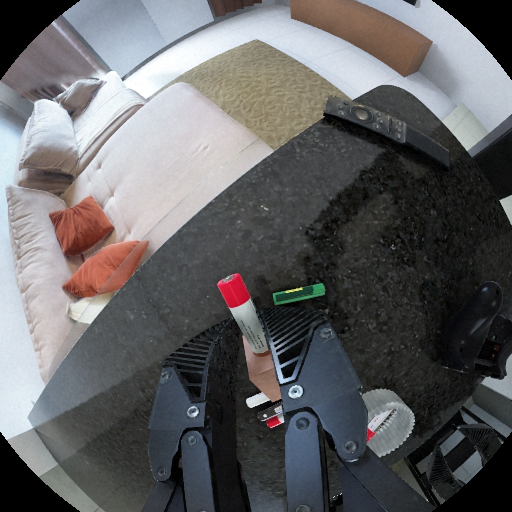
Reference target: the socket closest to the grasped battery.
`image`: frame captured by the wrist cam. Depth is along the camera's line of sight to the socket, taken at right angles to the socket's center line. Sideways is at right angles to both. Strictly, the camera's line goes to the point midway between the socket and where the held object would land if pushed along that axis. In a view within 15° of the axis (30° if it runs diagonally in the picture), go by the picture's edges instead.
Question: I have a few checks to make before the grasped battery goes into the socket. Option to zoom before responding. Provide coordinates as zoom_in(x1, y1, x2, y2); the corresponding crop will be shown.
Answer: zoom_in(190, 270, 300, 380)
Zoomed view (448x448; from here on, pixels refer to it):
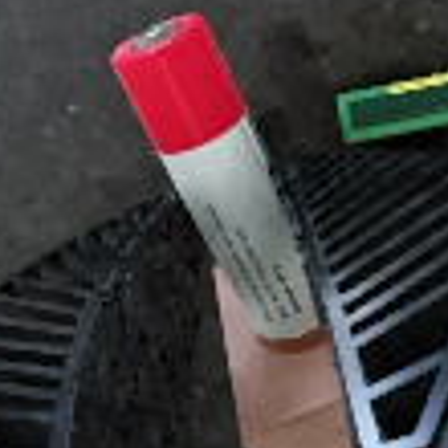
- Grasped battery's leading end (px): (296, 310)
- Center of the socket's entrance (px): (307, 305)
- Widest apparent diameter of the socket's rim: 123 px
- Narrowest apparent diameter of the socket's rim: 80 px
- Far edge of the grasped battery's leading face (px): (282, 292)
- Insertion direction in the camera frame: [0.45, 0.83, 0.34]
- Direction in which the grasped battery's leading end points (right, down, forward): [0.40, 0.90, 0.18]
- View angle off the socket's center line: 49°
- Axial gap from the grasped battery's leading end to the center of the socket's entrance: 1.6 mm
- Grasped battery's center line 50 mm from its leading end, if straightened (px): (125, 65)
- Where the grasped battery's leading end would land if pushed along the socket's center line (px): (300, 316)
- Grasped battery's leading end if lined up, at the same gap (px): (303, 298)
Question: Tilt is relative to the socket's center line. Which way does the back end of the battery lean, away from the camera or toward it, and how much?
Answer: Away from the camera, 8 degrees.
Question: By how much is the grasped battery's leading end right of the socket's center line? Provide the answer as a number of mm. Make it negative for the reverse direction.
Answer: -1.9
